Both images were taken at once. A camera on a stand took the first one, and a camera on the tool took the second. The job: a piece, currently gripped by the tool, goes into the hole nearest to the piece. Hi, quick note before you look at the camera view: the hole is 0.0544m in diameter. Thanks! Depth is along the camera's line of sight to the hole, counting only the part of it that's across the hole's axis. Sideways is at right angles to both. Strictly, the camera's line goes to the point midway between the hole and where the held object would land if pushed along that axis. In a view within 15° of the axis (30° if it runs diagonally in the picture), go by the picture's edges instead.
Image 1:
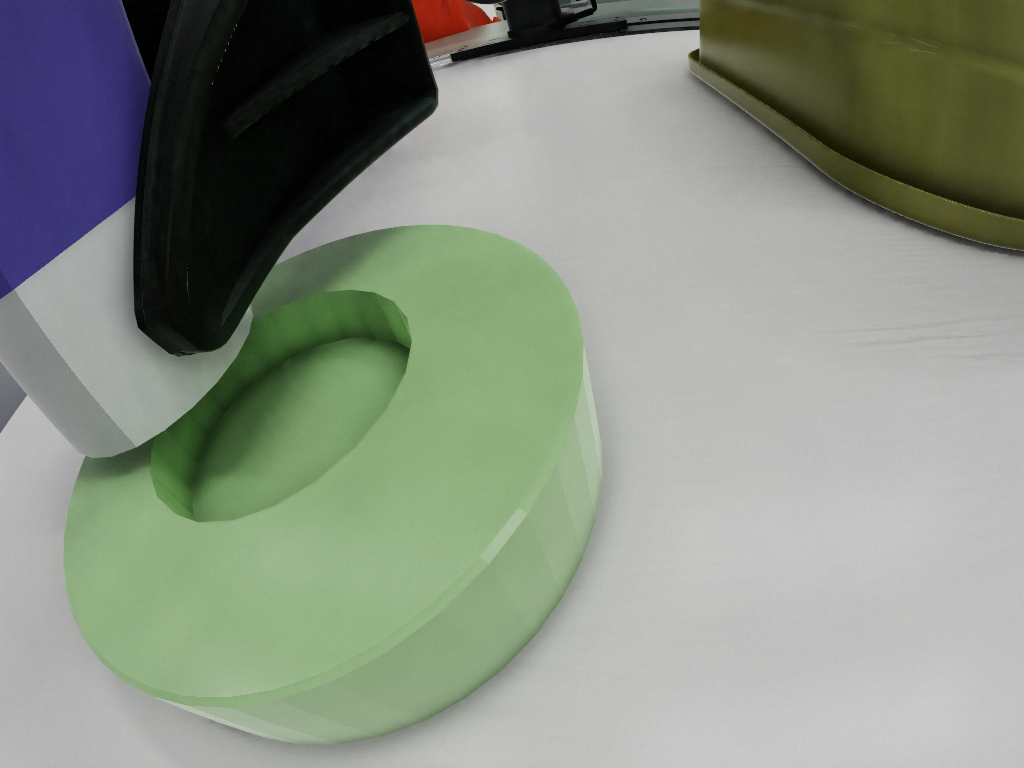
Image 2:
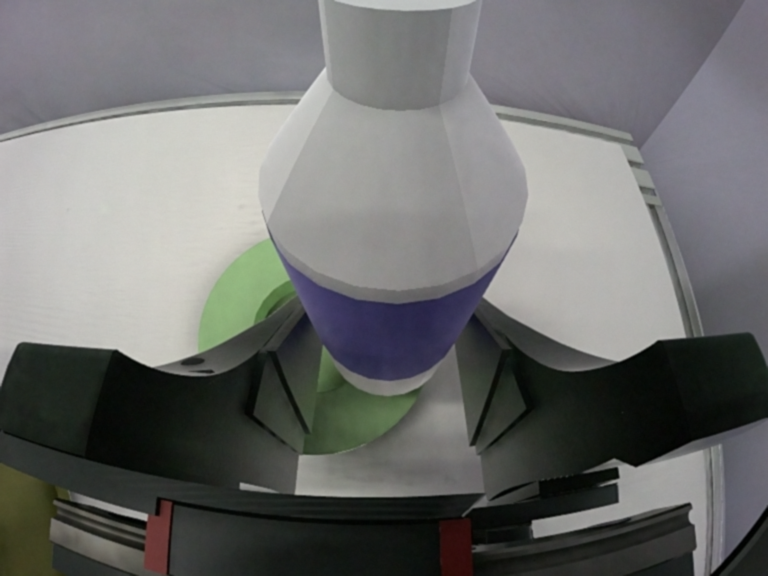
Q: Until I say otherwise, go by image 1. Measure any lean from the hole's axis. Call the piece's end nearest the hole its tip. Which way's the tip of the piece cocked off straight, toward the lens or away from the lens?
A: Away
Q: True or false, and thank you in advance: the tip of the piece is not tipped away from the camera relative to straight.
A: False
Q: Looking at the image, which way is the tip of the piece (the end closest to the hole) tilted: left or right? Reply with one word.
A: left
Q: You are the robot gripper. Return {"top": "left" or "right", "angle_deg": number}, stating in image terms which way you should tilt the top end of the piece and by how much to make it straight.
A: {"top": "left", "angle_deg": 2}
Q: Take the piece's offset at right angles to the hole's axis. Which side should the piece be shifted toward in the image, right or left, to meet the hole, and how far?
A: Right, 15 mm
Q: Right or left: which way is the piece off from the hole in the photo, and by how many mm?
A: Left, 15 mm
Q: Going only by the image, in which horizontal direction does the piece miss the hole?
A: Leftward
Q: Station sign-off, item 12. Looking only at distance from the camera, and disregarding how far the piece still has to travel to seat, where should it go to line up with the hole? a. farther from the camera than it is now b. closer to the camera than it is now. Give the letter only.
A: b
